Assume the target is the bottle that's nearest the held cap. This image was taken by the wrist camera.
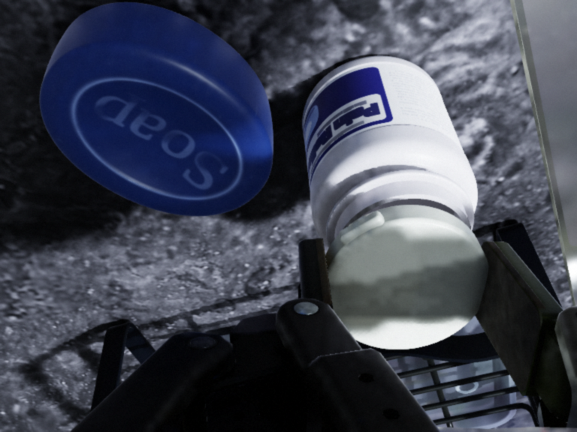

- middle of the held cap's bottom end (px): (401, 272)
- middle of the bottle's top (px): (403, 245)
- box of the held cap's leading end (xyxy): [321, 203, 481, 332]
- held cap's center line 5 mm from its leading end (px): (404, 283)
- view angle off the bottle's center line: 47 deg
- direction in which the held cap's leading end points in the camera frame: [-0.01, -0.54, 0.84]
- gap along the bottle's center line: 7.3 mm
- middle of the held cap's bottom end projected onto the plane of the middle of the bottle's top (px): (396, 252)
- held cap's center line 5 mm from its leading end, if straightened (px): (404, 286)
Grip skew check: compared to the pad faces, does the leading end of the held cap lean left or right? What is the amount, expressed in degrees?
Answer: 0 deg
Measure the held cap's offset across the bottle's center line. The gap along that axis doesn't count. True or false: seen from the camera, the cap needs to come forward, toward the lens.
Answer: True
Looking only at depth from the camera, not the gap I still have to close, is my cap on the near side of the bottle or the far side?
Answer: It's on the far side.
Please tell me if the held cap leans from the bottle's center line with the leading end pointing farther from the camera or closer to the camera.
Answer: farther
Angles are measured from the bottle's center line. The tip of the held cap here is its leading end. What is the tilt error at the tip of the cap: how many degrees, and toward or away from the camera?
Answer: 10° away from the camera
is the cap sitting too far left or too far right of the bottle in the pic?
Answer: too far left
